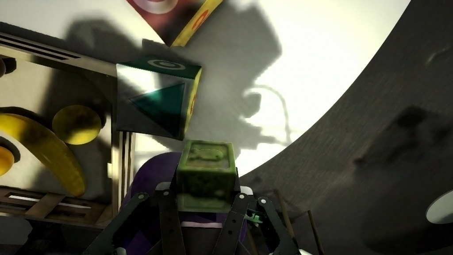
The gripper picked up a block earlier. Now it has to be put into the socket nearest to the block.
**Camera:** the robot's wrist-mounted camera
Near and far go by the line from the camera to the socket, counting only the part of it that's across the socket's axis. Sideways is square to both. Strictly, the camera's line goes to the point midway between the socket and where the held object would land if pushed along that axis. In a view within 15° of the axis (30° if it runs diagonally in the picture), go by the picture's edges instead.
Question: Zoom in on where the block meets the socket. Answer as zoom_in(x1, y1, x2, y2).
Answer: zoom_in(160, 115, 300, 255)
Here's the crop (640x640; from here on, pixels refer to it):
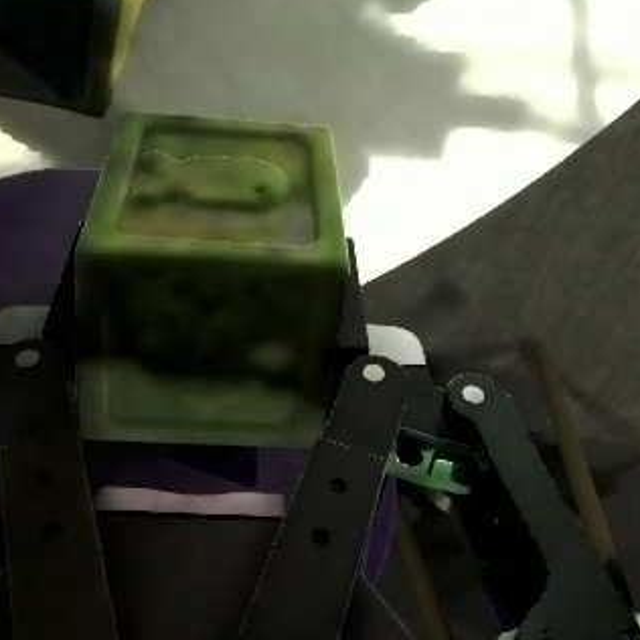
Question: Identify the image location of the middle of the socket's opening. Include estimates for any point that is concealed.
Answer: (169, 361)
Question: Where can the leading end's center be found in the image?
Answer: (208, 352)
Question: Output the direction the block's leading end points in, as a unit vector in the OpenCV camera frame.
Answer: [-0.11, 0.89, 0.44]
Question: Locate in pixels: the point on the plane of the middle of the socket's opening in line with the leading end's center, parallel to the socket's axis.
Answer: (181, 387)
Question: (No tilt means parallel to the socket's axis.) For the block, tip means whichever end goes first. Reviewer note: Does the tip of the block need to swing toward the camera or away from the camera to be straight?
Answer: The tip needs to swing 10° toward the camera.
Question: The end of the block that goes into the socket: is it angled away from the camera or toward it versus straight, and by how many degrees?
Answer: Away from the camera, 10°
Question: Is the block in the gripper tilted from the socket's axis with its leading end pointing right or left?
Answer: Right
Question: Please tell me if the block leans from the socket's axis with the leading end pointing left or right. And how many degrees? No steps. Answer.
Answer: 23° right
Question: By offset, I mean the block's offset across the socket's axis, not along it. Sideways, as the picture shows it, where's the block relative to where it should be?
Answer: Too far right
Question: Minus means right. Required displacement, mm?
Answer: 6.6 mm
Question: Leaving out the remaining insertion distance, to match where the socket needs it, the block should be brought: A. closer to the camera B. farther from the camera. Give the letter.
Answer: B
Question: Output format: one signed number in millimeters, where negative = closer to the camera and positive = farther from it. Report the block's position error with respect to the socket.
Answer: -4.4
